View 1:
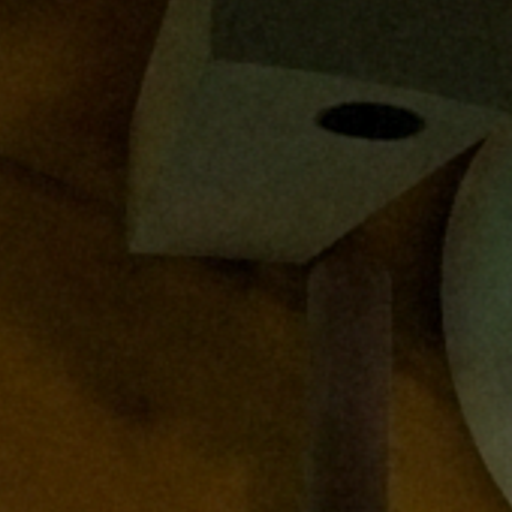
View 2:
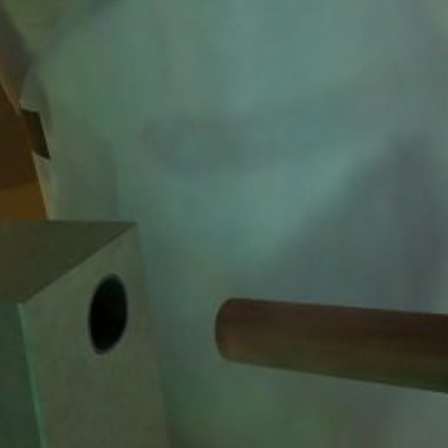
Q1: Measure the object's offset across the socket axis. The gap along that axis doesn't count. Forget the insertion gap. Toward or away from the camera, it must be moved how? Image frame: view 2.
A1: Away from the camera
